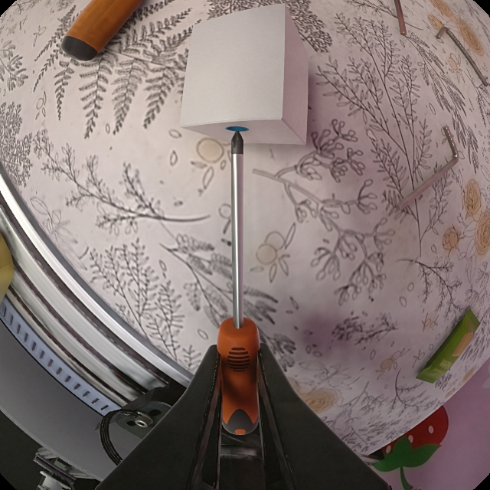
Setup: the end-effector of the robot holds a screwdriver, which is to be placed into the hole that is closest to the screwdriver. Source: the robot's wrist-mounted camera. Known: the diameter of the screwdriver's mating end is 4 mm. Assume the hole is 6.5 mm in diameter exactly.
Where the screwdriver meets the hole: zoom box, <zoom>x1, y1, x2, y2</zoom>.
<zoom>170, 110, 290, 230</zoom>
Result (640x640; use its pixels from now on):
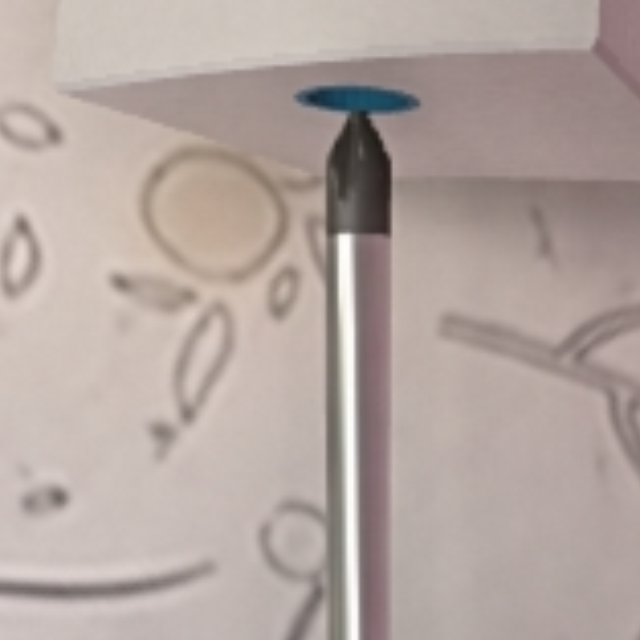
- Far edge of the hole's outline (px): [356, 111]
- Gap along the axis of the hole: 1 mm
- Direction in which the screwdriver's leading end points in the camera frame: [0.01, -0.95, -0.30]
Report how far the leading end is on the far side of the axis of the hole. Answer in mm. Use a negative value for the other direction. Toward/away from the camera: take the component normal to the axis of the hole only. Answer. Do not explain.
-3
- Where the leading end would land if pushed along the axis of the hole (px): [360, 88]
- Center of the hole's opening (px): [357, 100]
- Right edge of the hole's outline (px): [409, 103]
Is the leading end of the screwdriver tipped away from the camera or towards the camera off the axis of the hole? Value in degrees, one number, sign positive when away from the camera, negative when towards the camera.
-2
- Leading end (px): [358, 111]
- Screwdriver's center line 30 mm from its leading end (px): [357, 601]
